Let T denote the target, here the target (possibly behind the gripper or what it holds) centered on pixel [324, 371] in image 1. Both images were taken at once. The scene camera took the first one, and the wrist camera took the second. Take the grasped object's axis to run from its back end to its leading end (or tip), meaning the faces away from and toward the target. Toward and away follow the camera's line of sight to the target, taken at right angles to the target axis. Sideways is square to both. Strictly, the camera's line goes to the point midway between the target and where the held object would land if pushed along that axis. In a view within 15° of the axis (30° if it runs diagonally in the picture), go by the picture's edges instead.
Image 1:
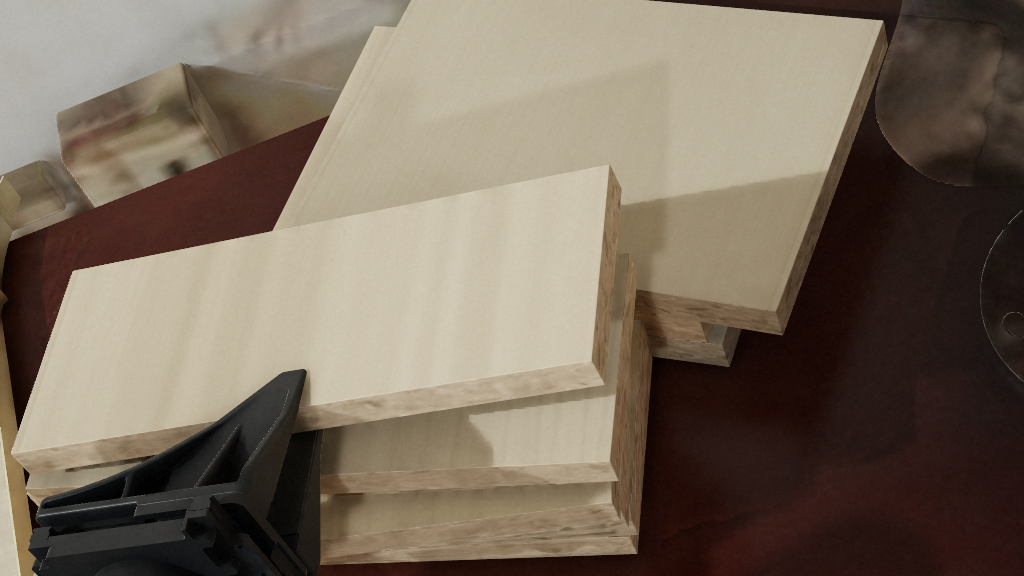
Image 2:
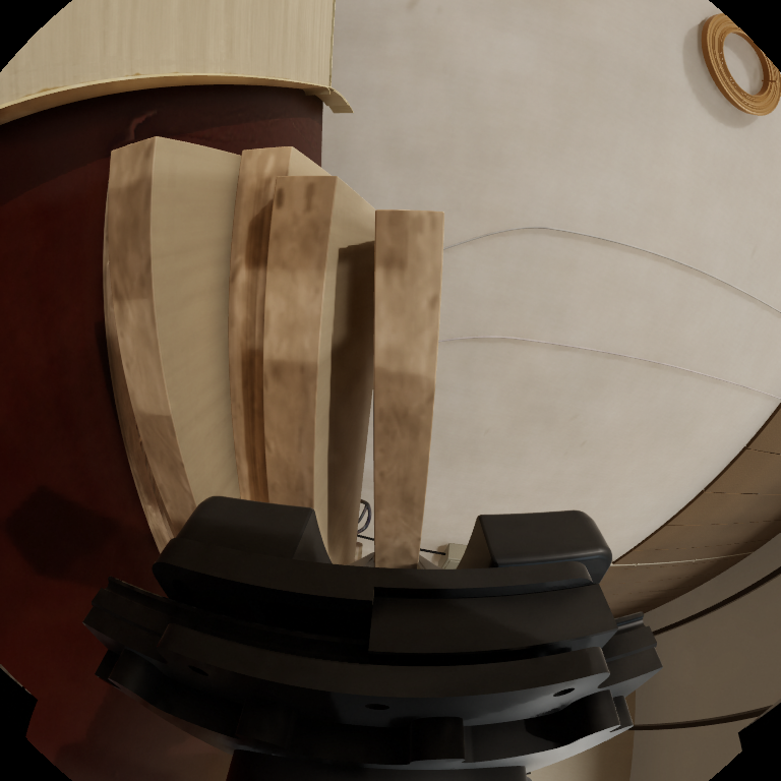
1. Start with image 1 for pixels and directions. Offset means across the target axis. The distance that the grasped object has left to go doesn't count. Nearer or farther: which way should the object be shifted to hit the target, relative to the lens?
Nearer
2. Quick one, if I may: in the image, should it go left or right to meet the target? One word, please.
left
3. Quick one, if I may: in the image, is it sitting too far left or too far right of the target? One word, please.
right
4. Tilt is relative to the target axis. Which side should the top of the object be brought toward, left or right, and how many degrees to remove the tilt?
Right, 2°
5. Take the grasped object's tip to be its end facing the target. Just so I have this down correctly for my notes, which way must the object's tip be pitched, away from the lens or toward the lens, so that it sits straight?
Away
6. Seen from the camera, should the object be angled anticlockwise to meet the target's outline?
No
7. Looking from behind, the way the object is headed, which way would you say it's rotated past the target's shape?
Counterclockwise.
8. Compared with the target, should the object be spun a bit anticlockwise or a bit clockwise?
clockwise
